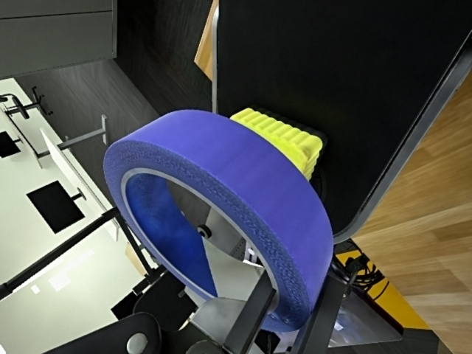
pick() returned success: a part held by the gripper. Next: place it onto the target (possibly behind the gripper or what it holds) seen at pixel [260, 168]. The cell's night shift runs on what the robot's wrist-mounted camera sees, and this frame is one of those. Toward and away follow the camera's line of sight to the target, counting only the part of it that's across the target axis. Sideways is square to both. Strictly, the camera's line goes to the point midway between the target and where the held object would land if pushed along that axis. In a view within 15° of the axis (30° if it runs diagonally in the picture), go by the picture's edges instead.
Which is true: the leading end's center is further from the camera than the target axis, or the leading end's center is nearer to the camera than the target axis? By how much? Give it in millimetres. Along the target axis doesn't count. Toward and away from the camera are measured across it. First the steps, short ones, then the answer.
Leading end at (223, 211), target at (260, 168)
Gap along the axis ≈ 36.4 mm
Pushed straight on, it lands at (266, 175)
Its miss has a component of 0.4 px nearer to the camera
Scale that way ≈ 1.17 px/mm
Offset = 0.4 / 1.17 = 0.3 mm
So: nearer, 0.3 mm
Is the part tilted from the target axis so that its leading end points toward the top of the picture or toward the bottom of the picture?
up
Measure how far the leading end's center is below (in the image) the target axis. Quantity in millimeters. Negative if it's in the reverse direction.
5.5
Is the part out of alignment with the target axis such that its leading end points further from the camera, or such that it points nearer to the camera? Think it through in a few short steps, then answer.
If it were straight, the part would be seen about 61° from end-on
It's seen about 59° from end-on
Its tail end leans 61 - 59 = 2° nearer to the camera, so its leading end points further from the camera
So: further
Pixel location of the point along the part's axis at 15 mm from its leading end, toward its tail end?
(204, 233)
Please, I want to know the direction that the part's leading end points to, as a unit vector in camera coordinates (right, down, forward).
[0.54, -0.56, 0.63]
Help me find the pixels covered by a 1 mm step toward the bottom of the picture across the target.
1.7
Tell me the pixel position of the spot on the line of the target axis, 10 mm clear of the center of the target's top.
(249, 176)
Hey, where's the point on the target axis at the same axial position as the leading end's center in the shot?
(216, 202)
